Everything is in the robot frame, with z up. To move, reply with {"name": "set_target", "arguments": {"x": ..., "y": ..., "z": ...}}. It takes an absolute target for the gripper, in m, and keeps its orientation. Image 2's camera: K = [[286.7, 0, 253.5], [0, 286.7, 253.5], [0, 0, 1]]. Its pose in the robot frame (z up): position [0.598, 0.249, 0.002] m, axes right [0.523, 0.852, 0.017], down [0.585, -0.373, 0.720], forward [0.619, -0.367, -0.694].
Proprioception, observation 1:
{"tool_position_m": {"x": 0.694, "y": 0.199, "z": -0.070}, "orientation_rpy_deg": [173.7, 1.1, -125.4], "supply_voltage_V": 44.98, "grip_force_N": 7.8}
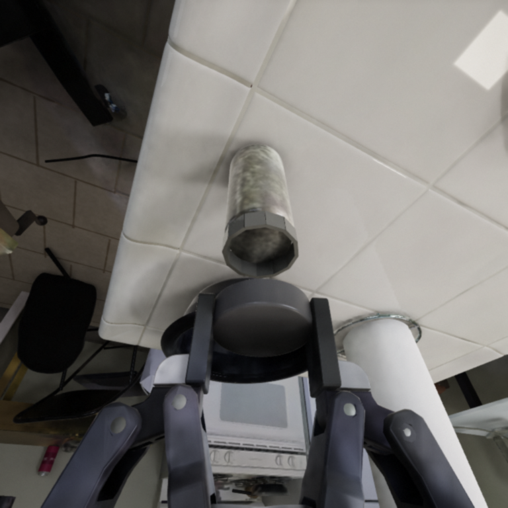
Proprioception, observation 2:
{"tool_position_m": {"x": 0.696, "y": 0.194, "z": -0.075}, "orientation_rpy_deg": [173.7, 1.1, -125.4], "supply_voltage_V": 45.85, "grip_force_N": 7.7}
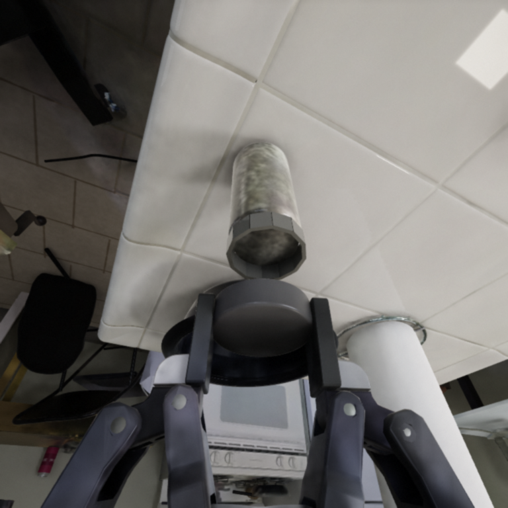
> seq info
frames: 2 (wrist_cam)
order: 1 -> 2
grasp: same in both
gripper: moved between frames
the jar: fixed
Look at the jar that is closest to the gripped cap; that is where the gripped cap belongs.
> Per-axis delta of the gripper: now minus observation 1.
{"x": 0.002, "y": -0.005, "z": -0.005}

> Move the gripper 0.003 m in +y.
{"name": "set_target", "arguments": {"x": 0.696, "y": 0.197, "z": -0.075}}
